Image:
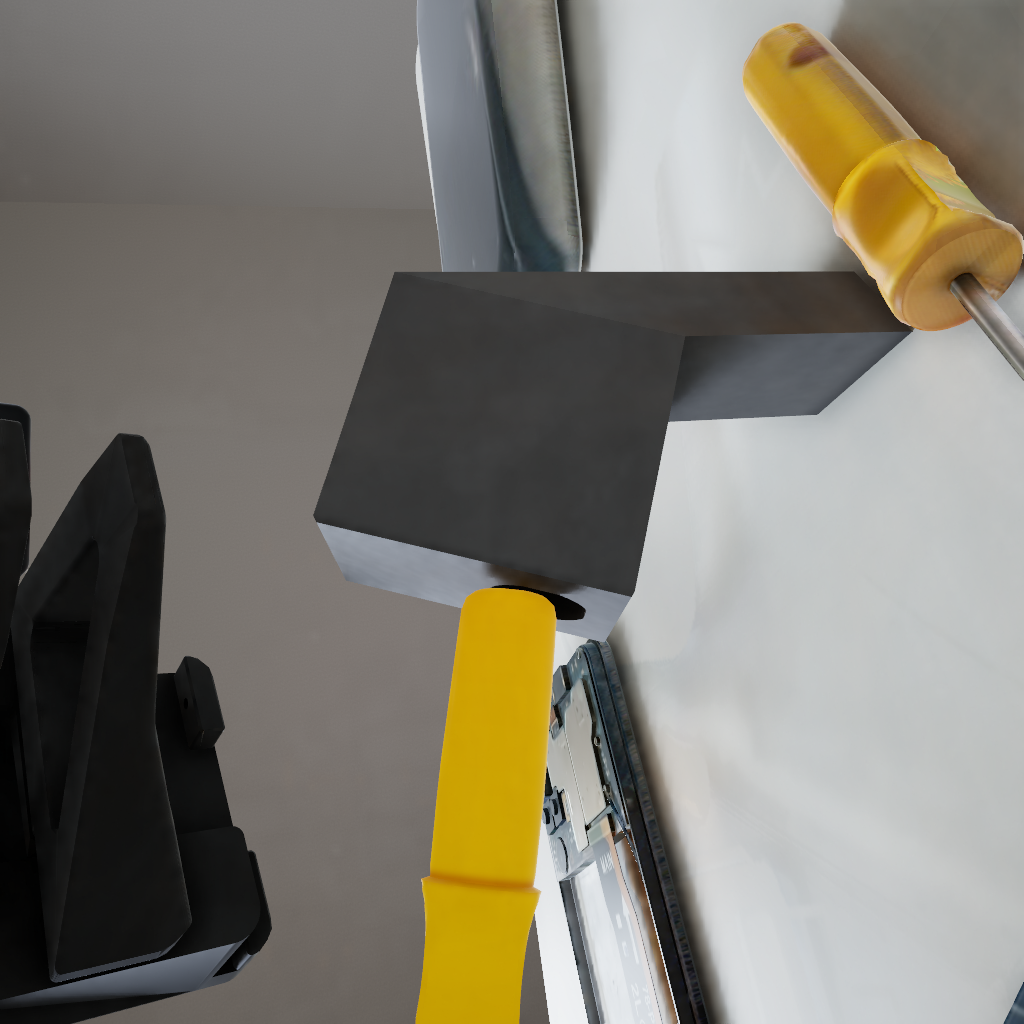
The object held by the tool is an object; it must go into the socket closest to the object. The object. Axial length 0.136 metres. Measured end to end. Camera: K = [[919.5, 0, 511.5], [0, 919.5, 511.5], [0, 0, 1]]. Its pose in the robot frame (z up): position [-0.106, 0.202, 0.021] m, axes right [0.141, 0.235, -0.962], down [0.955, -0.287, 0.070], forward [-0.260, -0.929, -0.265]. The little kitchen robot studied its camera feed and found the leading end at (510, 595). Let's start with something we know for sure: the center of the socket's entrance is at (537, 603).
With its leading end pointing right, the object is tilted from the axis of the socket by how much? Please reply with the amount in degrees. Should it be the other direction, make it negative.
-8

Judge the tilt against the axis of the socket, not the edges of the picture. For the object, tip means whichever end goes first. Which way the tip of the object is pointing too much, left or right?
It points too much to the left.

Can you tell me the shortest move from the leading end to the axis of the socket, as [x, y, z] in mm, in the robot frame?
[1.7, -6.5, -4.3]

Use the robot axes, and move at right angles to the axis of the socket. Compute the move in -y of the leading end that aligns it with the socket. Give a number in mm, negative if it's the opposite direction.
6.5

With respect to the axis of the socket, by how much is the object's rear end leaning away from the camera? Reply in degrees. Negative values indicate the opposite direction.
1

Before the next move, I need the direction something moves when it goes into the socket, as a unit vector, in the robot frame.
[-0.93, 0.00, -0.38]

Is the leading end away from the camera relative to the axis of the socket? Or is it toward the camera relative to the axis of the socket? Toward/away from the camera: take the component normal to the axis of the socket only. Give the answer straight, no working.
Toward

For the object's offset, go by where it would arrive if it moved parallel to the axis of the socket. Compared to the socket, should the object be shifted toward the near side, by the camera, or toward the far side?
Toward the far side, 7.3 mm.

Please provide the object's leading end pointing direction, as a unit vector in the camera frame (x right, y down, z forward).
[0.10, -0.94, 0.32]

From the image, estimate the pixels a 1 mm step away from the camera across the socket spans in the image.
2.1

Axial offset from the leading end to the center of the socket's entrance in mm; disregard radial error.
1.8 mm

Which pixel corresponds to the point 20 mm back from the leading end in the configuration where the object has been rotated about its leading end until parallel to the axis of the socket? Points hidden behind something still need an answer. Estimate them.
(467, 771)

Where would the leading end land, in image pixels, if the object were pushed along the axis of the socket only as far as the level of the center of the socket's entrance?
(514, 581)
